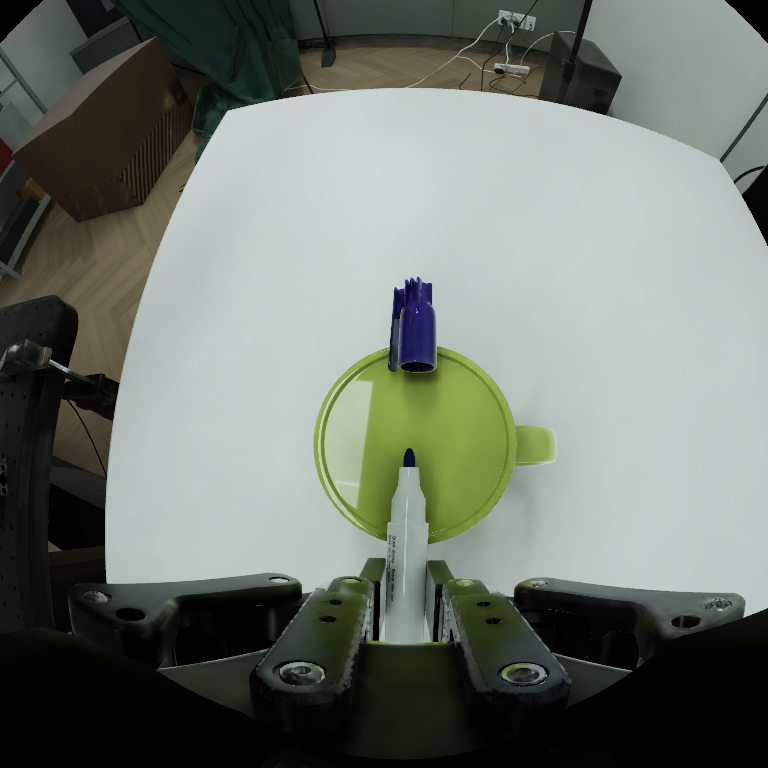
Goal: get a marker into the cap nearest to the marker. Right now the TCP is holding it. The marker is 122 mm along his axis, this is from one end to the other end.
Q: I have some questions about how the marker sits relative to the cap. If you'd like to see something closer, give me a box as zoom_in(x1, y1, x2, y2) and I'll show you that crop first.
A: zoom_in(290, 310, 530, 550)
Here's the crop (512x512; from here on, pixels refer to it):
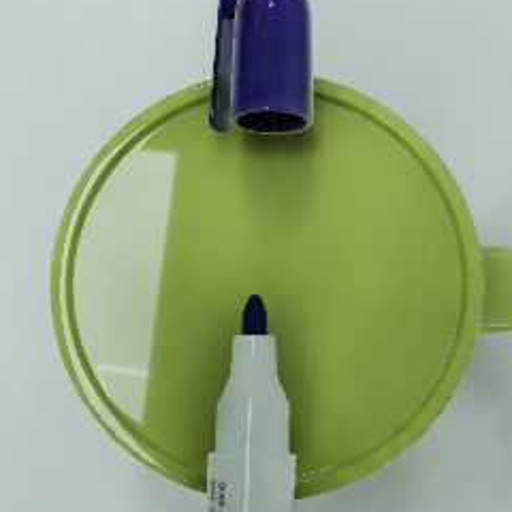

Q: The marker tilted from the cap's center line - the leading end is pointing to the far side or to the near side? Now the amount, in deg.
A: far side, 1°

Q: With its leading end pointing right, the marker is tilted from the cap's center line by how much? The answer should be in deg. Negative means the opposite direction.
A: -2

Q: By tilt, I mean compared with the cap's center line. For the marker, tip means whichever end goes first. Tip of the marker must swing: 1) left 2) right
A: 2
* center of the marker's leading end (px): [255, 293]
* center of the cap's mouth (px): [271, 122]
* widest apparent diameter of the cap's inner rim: 71 px
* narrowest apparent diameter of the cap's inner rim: 22 px
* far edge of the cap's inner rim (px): [270, 132]
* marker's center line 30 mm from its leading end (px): [251, 463]
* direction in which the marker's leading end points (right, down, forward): [0.03, -0.96, 0.28]
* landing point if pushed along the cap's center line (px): [261, 121]
